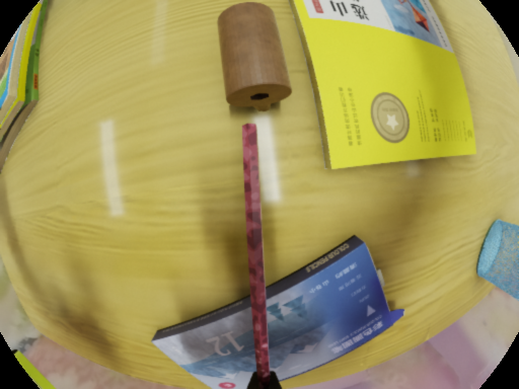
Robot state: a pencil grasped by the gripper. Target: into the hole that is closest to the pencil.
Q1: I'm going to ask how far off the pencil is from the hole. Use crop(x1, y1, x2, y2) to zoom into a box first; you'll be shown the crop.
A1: crop(180, 60, 320, 200)
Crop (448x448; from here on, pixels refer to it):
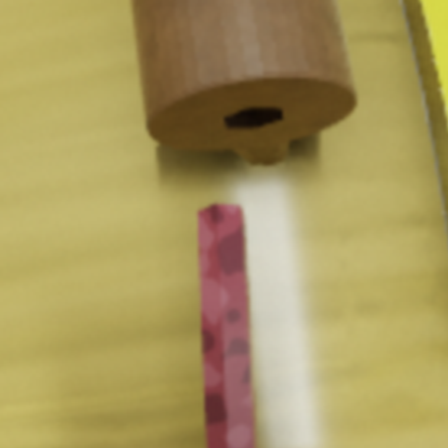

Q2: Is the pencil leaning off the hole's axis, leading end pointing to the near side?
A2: No

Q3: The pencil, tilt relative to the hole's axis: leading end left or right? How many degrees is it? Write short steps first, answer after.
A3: Leading end at (221, 213)
30 mm back along its center line: (231, 423)
If it were straight, that would be at (252, 420)
The difference has a component of 18.1 px left
At about 7.27 px/mm, that's 18.1 / 7.27 = 2.5 mm
Its tail end leans asin(2.5 / 30) = 5° that way, so its leading end points right
Answer: Right, 5 degrees

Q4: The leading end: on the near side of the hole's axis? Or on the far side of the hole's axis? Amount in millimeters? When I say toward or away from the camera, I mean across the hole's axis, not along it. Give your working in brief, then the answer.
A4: Leading end at (221, 213), hole at (252, 118)
Gap along the axis ≈ 13.8 mm
Pushed straight in, it lands at (208, 124)
Its miss has a component of 1.0 px to the near side
Scale that way ≈ 2.19 px/mm
Offset = 1.0 / 2.19 = 0.5 mm
Answer: Near side, 0.5 mm

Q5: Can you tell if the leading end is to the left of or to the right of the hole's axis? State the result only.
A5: Left

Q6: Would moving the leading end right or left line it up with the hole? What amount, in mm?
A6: Right, 6.5 mm

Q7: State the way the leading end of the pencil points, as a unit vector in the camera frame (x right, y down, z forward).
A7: [-0.05, -0.99, 0.09]

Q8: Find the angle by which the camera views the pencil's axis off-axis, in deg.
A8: 65 degrees
